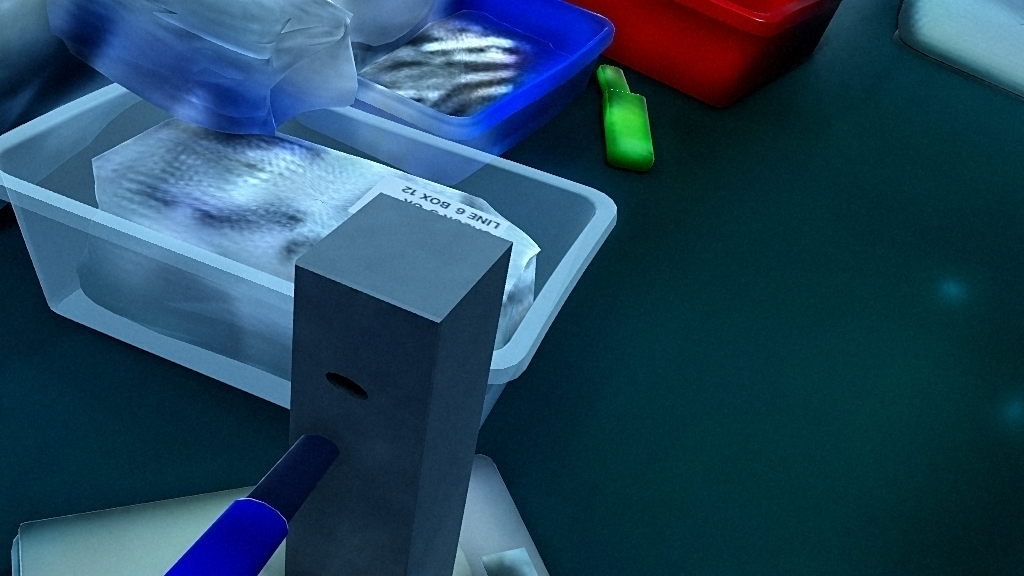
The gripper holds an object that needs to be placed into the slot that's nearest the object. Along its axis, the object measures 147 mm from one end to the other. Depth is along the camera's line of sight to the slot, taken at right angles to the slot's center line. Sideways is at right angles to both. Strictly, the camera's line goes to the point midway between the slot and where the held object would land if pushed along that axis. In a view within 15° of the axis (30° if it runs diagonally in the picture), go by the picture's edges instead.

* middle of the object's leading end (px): (327, 437)
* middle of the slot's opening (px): (346, 386)
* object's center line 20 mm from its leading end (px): (262, 514)
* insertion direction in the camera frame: [0.41, -0.48, 0.78]
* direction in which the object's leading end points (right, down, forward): [0.33, -0.46, 0.83]
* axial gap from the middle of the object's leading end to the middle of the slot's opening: 10 mm
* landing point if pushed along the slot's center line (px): (359, 402)
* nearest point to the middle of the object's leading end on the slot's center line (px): (313, 420)

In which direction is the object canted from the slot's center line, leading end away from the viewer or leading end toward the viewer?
away

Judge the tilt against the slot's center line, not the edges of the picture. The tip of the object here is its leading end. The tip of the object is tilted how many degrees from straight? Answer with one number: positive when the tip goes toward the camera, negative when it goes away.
-5°

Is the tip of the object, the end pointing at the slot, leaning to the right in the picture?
No

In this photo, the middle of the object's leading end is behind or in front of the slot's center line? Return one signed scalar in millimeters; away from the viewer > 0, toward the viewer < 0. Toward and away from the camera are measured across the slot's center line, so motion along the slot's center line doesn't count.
1

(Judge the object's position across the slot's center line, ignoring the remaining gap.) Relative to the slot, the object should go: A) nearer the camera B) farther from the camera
A
